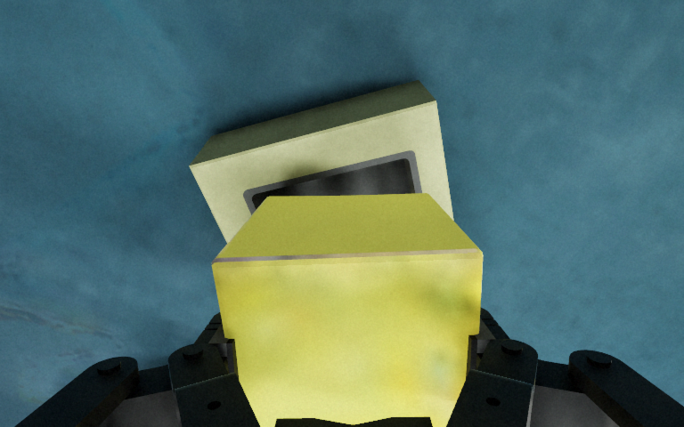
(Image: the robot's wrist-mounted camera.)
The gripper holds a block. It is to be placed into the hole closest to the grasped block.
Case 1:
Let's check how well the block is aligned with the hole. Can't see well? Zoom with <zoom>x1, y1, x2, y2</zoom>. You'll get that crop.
<zoom>90, 37, 480, 427</zoom>
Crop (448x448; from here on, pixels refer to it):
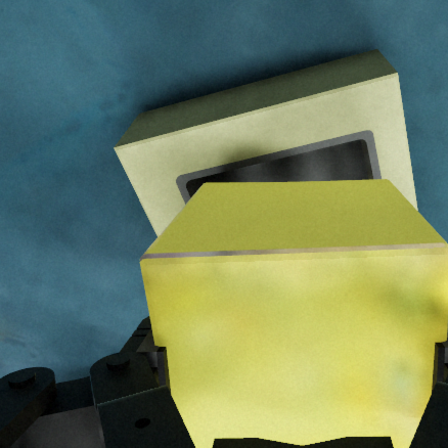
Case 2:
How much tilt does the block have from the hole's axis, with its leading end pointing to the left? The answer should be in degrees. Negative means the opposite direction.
-0.9
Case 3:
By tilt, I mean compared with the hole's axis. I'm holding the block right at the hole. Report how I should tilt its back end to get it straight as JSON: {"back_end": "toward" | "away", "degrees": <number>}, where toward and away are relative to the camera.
{"back_end": "away", "degrees": 14.9}
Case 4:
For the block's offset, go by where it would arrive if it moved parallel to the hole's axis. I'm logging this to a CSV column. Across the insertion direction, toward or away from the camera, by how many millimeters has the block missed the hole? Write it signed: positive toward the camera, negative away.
-3
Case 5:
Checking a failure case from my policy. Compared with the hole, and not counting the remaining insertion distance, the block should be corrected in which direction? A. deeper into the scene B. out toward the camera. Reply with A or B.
B
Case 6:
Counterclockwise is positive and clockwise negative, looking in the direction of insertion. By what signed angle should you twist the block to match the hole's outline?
+13.0°
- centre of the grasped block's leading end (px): [297, 266]
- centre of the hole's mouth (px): [295, 234]
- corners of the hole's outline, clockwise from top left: [183, 181], [365, 136], [393, 279], [239, 312]
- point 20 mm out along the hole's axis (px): [297, 263]
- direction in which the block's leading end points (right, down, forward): [0.01, -0.27, 0.96]
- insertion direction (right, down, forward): [-0.02, -0.50, 0.86]
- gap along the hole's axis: 18 mm
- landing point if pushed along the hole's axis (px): [296, 240]
